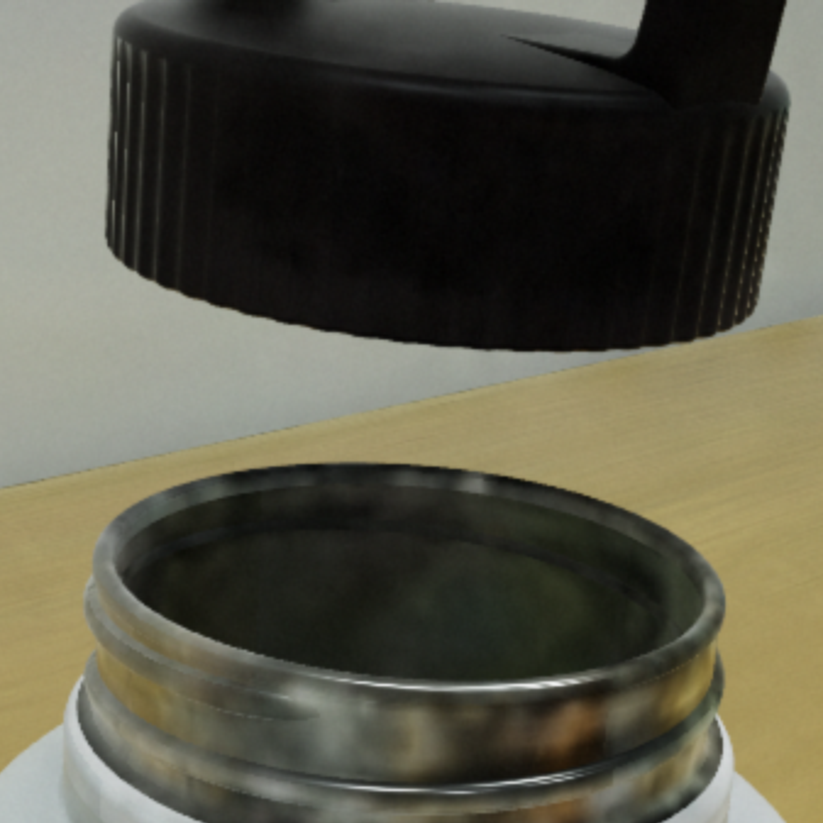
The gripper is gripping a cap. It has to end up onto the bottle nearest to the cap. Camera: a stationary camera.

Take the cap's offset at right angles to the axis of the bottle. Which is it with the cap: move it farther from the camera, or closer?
Move it closer to the camera, 34.2 mm.

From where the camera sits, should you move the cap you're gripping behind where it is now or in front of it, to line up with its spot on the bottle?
In front
